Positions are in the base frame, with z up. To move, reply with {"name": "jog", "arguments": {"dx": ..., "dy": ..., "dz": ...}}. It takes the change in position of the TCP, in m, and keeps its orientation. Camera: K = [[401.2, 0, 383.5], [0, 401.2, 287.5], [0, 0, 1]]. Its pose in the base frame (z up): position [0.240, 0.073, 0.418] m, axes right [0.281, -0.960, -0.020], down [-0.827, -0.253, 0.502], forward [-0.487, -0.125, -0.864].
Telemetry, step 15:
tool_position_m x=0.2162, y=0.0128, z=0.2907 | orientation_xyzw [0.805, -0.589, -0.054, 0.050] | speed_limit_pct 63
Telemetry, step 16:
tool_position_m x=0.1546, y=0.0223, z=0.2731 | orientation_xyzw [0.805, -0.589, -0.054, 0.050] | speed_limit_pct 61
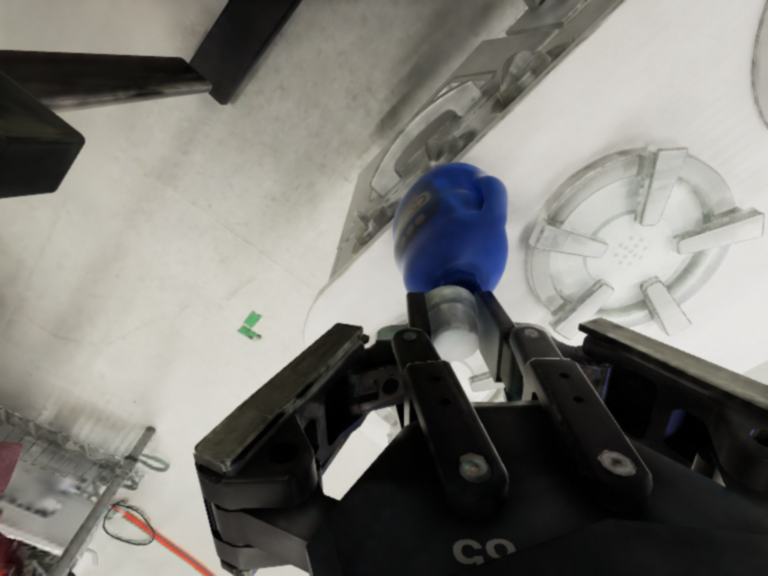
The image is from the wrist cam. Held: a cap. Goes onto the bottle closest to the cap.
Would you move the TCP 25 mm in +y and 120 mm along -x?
{"name": "jog", "arguments": {"dx": -0.1200, "dy": 0.0250, "dz": 0.0000}}
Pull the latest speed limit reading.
61%
